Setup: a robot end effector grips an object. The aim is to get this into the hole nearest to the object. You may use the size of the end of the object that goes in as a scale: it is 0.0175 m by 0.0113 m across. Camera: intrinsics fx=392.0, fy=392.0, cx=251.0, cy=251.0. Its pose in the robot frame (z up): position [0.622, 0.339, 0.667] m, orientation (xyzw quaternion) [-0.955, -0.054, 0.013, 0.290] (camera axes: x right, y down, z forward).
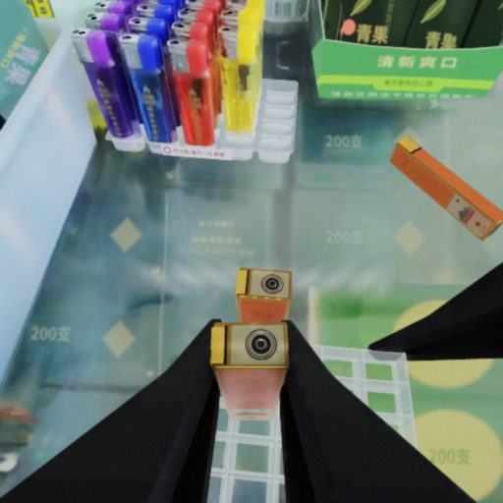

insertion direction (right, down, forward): [-0.01, 0.56, 0.83]

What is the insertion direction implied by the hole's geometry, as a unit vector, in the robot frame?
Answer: [0.00, 0.00, -1.00]

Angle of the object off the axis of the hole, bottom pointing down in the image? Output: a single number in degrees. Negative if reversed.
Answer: -3
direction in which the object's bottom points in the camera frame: [0.00, 0.51, 0.86]

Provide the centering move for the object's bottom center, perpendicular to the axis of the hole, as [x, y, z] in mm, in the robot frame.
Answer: [2.0, -2.2, 0.0]

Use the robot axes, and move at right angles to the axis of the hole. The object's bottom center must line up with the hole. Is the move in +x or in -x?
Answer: +x

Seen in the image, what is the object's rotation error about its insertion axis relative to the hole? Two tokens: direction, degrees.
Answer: anticlockwise 6
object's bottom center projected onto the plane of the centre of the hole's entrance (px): (251, 412)
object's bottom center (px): (251, 405)
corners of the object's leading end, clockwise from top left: (230, 391), (272, 391), (273, 420), (229, 420)

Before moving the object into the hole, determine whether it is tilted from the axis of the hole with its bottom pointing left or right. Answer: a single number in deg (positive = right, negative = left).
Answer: 0

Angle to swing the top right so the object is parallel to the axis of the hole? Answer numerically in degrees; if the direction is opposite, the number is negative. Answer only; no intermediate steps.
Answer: 0

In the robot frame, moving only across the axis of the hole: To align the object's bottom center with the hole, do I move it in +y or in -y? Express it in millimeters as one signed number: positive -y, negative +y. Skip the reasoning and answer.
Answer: 2

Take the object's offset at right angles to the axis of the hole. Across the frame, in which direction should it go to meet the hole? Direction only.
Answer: right

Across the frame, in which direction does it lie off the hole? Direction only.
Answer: left
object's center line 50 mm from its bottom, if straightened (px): (252, 367)
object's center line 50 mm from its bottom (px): (251, 376)
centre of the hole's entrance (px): (255, 418)

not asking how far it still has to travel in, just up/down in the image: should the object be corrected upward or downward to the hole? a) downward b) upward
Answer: a

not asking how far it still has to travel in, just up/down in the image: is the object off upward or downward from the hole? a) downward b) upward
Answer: b
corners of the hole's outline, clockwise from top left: (235, 400), (277, 404), (276, 436), (232, 432)
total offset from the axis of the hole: 3 mm
